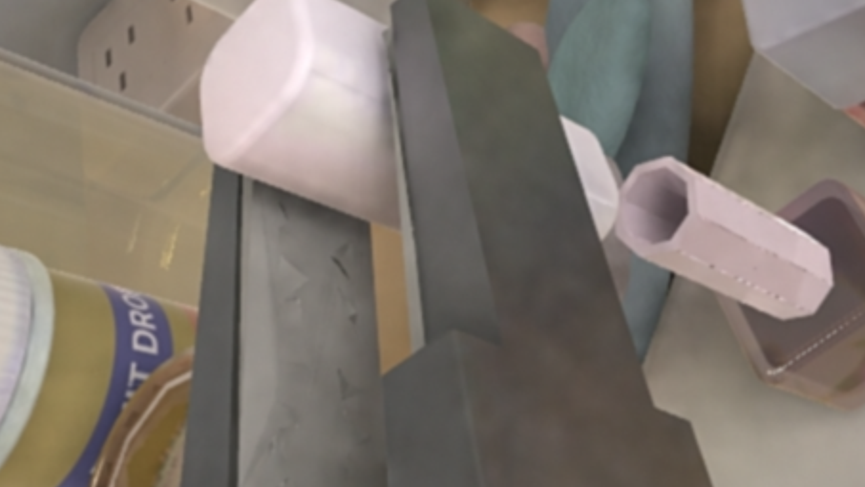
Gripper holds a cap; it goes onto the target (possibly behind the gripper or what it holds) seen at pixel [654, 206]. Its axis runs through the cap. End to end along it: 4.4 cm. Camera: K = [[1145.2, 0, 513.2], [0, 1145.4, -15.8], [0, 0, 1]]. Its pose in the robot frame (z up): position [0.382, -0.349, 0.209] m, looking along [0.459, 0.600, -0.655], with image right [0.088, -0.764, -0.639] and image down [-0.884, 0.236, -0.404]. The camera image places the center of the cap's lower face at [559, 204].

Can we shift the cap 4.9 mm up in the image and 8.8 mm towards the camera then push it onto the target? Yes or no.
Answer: No. That move goes the wrong way. Tilt the cap's back end 4.5° towards the camera, pivoting on its leading end. Move the cap 4.9 mm up in the image and 8.8 mm away from the camera. Then push it straight on.
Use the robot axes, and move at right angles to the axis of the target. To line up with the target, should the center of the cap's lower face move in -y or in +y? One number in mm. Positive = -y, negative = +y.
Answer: -5.6
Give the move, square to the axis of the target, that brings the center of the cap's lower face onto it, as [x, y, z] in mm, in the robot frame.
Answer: [8.4, 5.6, 0.0]
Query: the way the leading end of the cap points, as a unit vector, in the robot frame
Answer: [-0.03, -0.07, -1.00]
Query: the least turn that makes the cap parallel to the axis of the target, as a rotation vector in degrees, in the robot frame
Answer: [4, -2, 0]
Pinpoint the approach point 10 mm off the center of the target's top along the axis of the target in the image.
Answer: [612, 185]
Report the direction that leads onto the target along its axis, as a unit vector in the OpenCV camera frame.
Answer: [0.64, 0.40, 0.65]
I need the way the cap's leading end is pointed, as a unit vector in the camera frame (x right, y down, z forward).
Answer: [0.69, 0.41, 0.59]
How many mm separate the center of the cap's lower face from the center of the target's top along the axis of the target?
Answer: 27.6 mm
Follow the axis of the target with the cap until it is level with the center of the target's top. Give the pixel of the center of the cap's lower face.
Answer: [688, 263]
